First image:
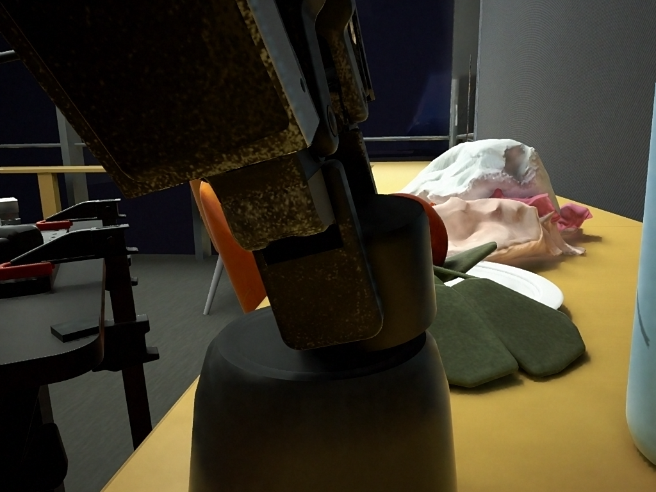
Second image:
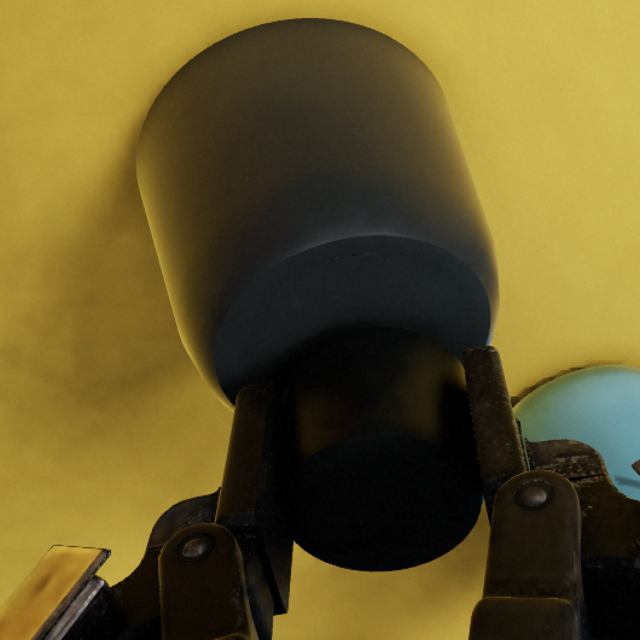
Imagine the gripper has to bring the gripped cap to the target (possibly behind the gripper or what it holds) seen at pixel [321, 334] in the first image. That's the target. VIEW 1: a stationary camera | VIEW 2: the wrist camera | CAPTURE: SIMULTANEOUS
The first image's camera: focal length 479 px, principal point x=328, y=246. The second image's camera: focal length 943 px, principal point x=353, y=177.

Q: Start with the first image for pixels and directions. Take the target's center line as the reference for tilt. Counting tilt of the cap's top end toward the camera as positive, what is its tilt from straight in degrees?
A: 8°
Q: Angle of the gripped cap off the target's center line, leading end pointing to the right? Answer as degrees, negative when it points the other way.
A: 7
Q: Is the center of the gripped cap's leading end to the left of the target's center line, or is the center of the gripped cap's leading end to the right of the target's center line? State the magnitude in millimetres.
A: right, 11 mm
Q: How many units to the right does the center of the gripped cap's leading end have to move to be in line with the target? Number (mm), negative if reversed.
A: -11
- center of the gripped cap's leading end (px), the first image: x=363, y=312
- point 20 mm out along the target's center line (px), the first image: x=319, y=261
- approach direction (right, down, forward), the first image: [0.02, 0.98, 0.21]
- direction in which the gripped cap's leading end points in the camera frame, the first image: [0.14, 0.93, 0.34]
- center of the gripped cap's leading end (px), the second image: x=376, y=398
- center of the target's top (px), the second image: x=354, y=340
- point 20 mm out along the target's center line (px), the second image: x=375, y=416
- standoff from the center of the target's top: 6 mm
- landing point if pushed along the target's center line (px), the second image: x=370, y=375
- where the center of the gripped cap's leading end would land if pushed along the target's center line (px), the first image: x=363, y=335
